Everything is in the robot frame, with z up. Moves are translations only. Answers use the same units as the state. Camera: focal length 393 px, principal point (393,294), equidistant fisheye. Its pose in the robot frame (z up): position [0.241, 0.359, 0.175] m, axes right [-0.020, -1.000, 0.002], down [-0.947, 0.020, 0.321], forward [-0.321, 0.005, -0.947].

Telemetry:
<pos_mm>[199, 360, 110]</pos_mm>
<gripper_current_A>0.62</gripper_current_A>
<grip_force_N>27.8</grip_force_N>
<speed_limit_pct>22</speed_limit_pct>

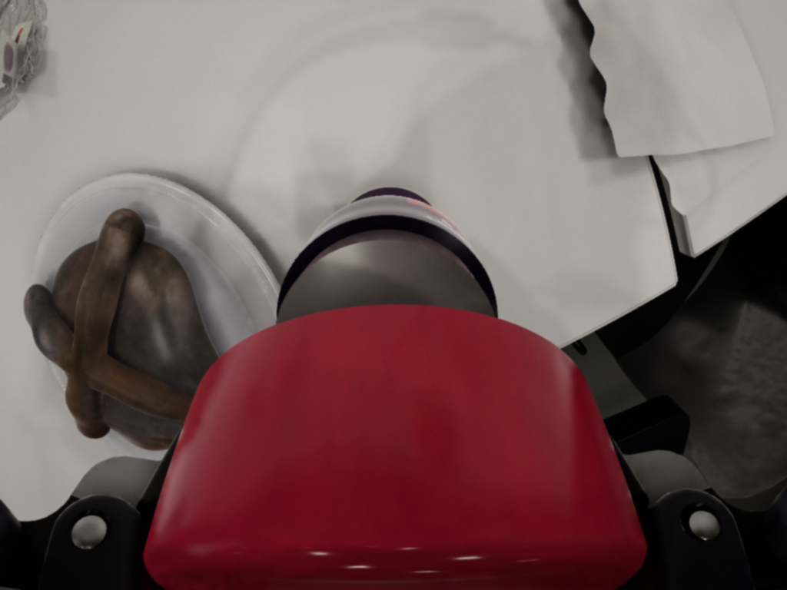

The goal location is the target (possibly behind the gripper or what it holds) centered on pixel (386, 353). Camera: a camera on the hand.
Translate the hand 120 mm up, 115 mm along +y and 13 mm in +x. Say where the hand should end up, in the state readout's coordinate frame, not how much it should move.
[212, 475, 230]
